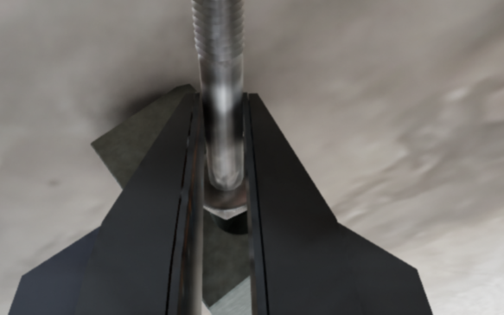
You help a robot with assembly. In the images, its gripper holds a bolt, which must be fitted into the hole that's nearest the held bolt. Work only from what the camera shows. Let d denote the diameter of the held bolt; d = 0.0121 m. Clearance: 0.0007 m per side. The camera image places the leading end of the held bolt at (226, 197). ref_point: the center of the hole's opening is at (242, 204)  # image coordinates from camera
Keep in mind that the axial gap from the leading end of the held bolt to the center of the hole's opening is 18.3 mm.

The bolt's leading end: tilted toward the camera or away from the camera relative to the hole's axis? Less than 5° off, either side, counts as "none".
none
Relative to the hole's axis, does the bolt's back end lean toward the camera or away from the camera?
Away
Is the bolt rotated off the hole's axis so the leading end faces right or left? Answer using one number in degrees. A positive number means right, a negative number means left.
-11
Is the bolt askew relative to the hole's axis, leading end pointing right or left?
Left
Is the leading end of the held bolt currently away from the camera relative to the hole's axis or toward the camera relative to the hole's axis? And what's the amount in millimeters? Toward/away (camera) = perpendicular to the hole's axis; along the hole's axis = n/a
Toward, 8.4 mm
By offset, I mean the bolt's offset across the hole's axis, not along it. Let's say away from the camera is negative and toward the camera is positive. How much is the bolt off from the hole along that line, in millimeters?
+8.4 mm
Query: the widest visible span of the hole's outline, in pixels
66 px
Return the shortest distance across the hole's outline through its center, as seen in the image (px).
57 px
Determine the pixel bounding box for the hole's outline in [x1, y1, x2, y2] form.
[209, 176, 274, 234]
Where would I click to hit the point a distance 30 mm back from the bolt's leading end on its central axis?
(223, 50)
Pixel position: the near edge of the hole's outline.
(252, 232)
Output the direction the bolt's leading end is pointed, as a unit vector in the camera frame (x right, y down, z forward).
[0.01, 0.67, 0.75]
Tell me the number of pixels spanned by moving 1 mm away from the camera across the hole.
4.3
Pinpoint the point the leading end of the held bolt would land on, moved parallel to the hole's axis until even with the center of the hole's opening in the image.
(244, 243)
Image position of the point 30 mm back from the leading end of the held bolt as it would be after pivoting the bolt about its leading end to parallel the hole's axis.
(179, 70)
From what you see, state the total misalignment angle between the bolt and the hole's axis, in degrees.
11°
